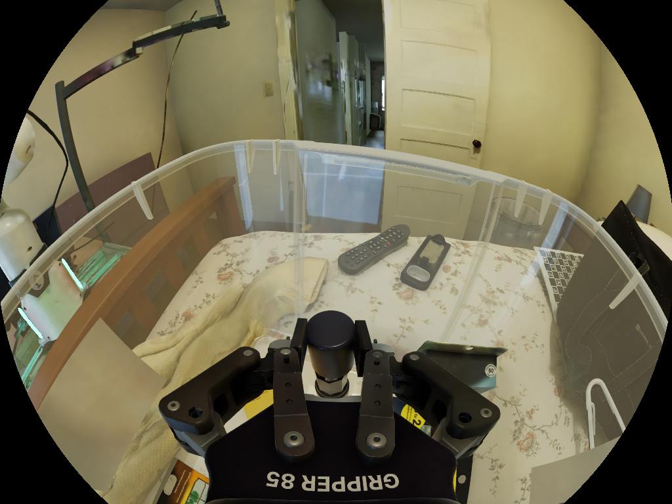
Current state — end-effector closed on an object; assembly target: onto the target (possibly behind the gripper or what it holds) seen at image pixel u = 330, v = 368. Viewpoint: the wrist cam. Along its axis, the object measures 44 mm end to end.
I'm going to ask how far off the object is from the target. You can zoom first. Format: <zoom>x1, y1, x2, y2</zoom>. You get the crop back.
<zoom>280, 310, 380, 410</zoom>
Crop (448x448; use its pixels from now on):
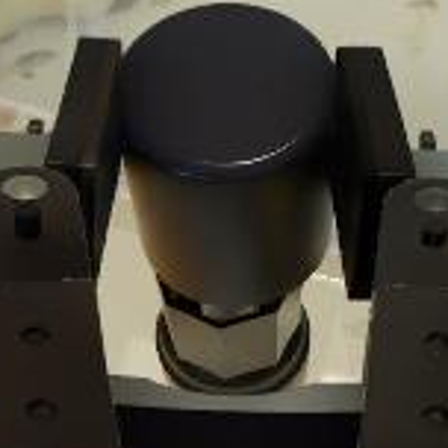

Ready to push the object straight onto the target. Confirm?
Not yet. Tilt the object's upper end 3.8° closer to the camera, pivoting on its lower end. Shift the object 2 mm left. Then slide it straight on.
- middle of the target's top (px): [226, 260]
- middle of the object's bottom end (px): [235, 223]
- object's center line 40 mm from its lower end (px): [225, 96]
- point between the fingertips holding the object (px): [227, 89]
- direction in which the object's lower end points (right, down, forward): [0.03, 0.82, 0.56]
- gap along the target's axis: 13 mm
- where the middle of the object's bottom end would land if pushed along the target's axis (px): [237, 251]
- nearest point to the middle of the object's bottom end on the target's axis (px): [223, 232]
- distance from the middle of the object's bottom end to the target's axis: 3 mm
